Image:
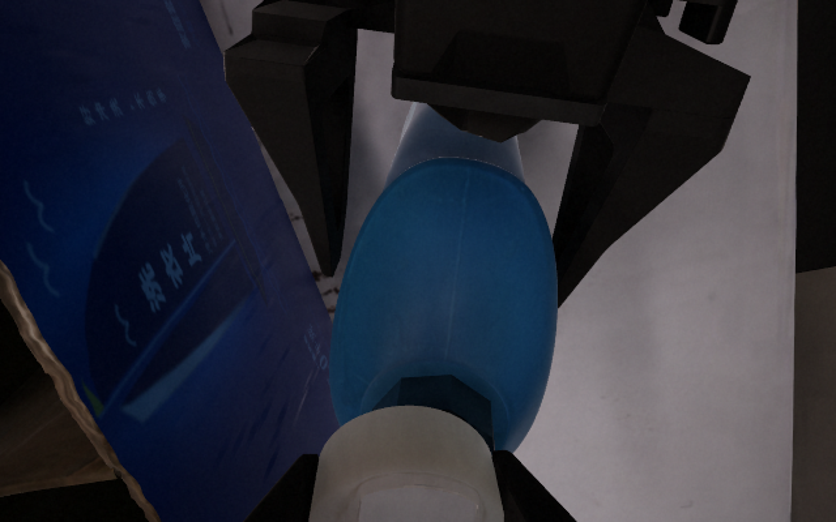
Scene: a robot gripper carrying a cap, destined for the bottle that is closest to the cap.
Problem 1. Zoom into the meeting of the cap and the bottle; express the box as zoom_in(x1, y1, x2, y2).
zoom_in(210, 182, 550, 522)
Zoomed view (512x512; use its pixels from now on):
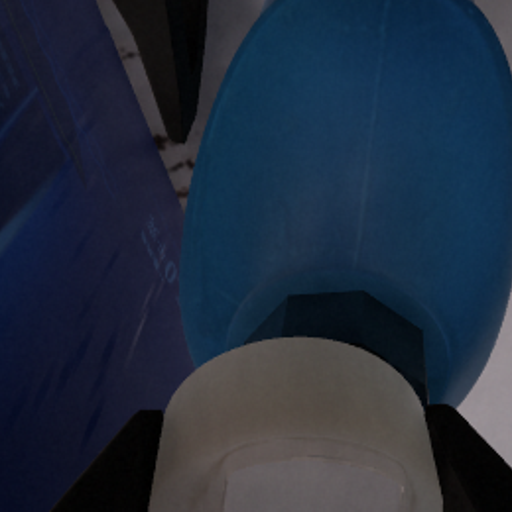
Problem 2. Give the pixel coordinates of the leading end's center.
(294, 439)
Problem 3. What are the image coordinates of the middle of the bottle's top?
(333, 420)
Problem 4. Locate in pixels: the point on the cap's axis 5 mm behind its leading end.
(294, 473)
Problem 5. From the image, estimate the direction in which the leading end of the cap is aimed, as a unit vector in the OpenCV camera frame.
[-0.04, -0.45, 0.89]
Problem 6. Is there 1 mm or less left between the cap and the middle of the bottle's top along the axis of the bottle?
no
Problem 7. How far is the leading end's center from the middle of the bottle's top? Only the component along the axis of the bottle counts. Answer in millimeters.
8.4 mm
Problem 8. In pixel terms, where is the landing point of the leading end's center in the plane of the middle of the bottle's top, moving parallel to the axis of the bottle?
(300, 389)
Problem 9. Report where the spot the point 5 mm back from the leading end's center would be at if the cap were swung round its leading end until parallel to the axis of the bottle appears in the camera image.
(290, 472)
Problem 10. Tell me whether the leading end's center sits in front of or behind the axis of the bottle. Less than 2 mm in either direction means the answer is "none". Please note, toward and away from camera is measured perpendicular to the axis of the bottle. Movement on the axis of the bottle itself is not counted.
in front
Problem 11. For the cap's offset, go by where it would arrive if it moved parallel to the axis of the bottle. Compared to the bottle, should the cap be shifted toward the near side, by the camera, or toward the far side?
Toward the far side, 4.6 mm.
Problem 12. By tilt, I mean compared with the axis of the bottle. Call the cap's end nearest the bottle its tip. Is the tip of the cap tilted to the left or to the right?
The tip is tilted to the left.
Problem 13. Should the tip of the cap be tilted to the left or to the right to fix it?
The tip should be tilted to the right.
